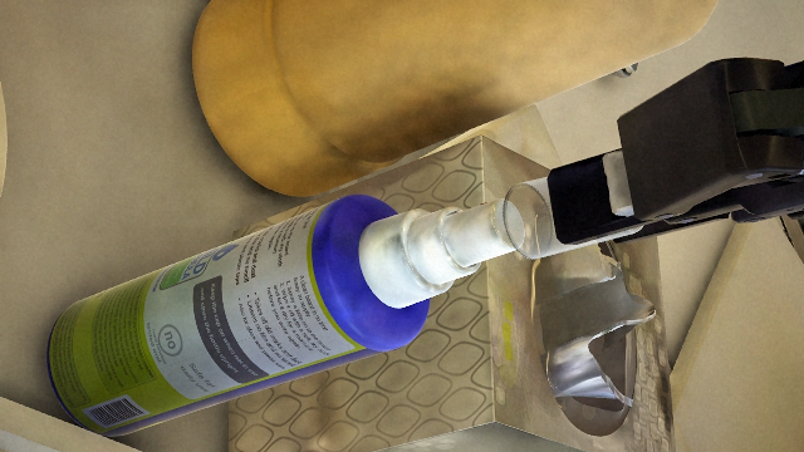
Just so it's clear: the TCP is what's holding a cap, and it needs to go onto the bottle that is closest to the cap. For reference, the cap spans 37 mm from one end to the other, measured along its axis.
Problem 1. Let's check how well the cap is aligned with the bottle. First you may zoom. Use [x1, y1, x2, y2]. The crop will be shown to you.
[460, 150, 590, 280]
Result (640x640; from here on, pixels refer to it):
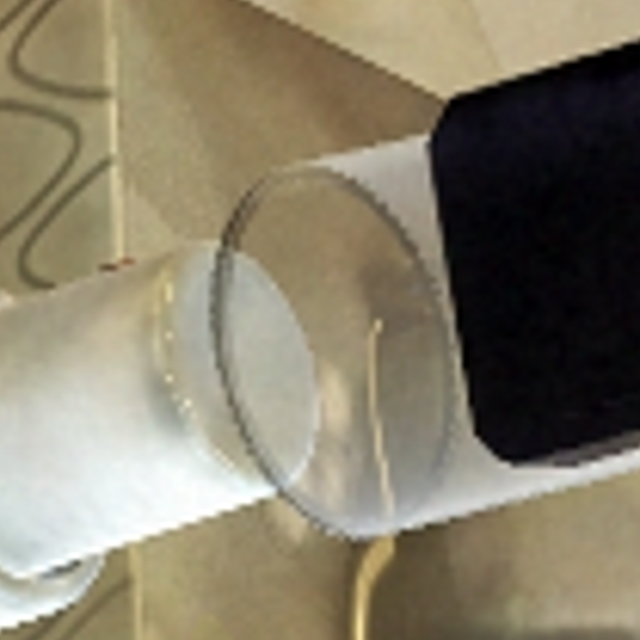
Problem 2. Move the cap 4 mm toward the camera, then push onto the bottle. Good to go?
Not yet. Tilt the cap's rear end 5° up in the image and 5° away from the camera, pivoting on its leading end. Then make that move, and guide it straight on.
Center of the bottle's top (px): x=244, y=363
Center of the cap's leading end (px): x=333, y=351
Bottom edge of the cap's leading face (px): x=386, y=534
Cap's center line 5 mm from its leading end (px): x=397, y=335
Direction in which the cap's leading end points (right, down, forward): [-0.73, 0.19, 0.66]
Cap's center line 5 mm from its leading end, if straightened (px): x=399, y=327
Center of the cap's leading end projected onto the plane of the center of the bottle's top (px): x=282, y=369
